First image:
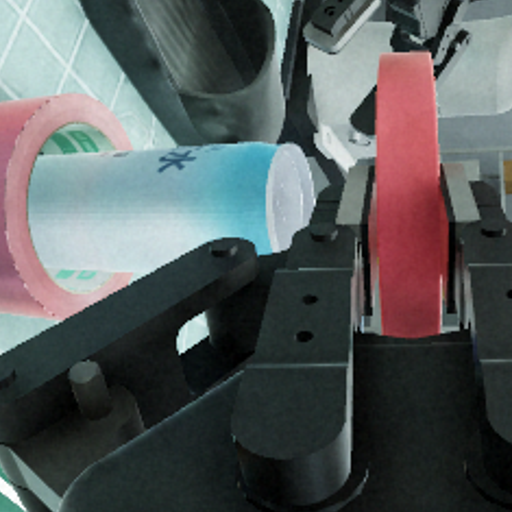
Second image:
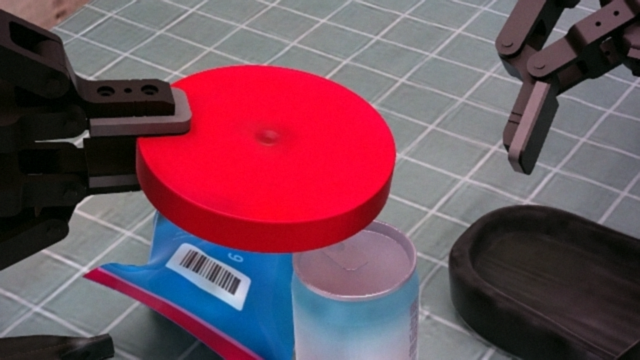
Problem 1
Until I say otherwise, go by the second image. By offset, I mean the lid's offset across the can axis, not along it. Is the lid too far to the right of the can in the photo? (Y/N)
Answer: N
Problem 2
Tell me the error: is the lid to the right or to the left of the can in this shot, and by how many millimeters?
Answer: To the left, 33.3 millimeters
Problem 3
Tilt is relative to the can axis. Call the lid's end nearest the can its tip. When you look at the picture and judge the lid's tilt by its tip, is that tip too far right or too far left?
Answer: The tip is too far left.
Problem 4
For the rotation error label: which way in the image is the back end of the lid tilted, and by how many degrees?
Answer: Right, 8°
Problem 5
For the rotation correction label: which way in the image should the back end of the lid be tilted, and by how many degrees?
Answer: Left, 8°
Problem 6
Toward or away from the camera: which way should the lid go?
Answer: Toward the camera
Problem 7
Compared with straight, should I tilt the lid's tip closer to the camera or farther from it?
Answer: Closer to the camera.
